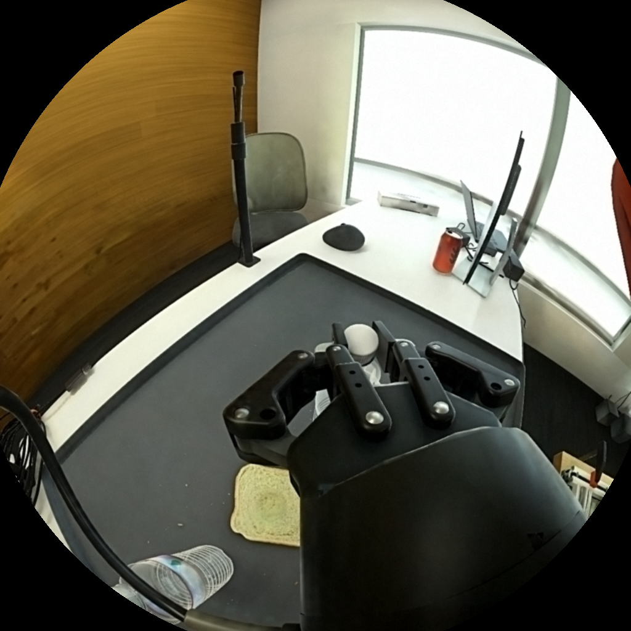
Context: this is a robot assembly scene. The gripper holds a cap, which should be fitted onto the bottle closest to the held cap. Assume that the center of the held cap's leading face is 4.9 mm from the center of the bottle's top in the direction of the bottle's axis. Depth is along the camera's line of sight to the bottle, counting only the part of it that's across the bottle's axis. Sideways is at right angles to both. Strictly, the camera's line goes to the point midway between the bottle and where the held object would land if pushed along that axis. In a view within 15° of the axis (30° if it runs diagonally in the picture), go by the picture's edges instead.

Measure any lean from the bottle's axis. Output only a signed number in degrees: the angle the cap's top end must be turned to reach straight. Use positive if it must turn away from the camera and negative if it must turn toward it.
8

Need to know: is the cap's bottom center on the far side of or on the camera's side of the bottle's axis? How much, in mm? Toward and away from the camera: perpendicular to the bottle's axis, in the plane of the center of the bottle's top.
Far side, 12.8 mm

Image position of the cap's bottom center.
(357, 350)

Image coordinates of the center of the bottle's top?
(362, 371)

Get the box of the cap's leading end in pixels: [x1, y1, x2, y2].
[338, 334, 375, 367]

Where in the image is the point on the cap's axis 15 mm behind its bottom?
(360, 339)

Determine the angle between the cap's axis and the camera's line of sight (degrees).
30°

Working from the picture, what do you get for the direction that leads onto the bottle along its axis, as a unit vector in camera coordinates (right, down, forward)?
[-0.04, 0.70, 0.71]

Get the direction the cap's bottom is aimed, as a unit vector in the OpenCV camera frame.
[0.01, 0.60, 0.80]

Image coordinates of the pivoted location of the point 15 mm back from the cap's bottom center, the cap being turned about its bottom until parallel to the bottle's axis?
(361, 337)

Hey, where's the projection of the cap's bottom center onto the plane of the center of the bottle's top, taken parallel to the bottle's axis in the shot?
(356, 354)
